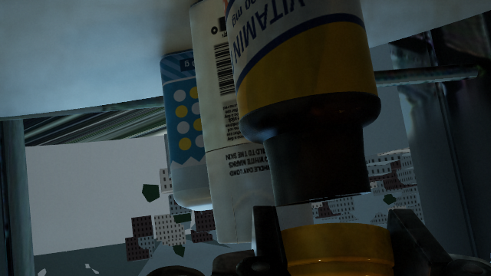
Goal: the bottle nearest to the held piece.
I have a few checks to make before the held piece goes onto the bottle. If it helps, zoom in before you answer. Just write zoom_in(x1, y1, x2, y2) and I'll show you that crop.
zoom_in(240, 46, 470, 276)
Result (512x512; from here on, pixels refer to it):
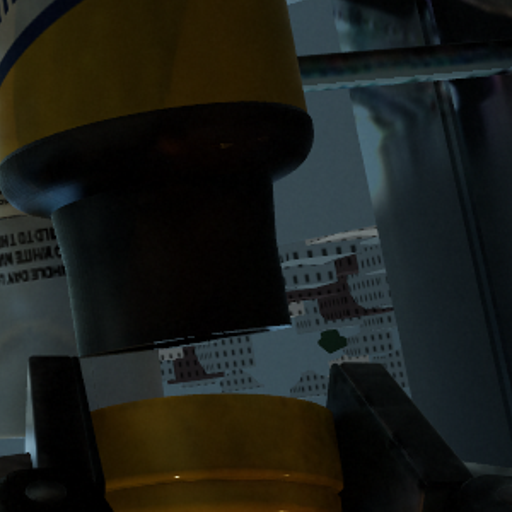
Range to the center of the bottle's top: 17.9 cm

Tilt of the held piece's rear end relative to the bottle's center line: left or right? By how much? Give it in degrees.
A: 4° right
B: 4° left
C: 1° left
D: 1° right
B

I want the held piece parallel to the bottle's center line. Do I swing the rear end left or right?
Right
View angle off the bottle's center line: 88°
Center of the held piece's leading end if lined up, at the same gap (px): (198, 428)
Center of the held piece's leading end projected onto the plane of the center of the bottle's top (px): (180, 343)

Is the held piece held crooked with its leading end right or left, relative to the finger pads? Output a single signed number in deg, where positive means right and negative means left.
-2
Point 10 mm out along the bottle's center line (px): (195, 410)

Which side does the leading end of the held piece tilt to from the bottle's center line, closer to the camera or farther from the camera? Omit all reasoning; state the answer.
Farther
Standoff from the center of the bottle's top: 12.6 mm
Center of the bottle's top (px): (184, 342)
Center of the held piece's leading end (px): (194, 429)
